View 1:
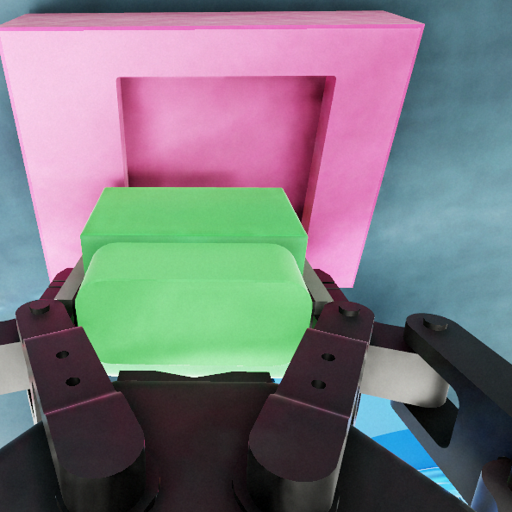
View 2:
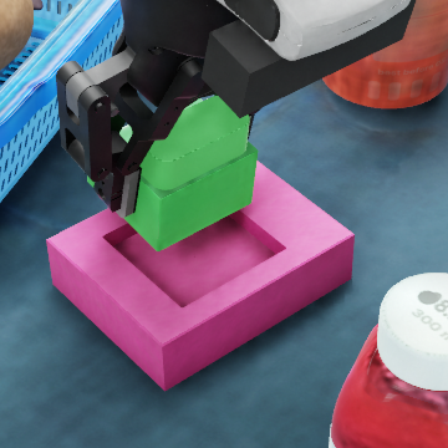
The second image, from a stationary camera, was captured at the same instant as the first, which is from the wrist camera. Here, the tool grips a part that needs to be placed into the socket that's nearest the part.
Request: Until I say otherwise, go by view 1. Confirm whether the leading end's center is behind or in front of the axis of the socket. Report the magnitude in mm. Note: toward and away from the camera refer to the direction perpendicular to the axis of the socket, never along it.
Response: 31.8 mm behind

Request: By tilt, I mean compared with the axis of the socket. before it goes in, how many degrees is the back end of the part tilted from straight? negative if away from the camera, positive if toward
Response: +7°

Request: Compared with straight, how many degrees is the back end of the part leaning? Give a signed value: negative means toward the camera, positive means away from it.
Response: -7°
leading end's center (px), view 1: x=192, y=265
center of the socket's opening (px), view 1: x=220, y=176
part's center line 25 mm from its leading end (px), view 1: x=192, y=303
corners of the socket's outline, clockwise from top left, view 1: x=115, y=77, x=337, y=75, x=303, y=255, x=130, y=255
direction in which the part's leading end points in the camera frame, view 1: [0.03, -0.46, 0.89]
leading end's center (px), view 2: x=169, y=191
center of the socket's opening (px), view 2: x=194, y=242
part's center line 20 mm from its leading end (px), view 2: x=171, y=163
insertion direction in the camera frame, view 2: [-0.02, 0.70, 0.72]
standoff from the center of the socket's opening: 7.2 mm
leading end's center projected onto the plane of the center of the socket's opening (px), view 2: x=170, y=202
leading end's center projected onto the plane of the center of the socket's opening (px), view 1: x=192, y=254

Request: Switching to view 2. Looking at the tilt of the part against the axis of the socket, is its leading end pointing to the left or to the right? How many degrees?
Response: 5° left

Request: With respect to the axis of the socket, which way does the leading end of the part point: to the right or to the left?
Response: left
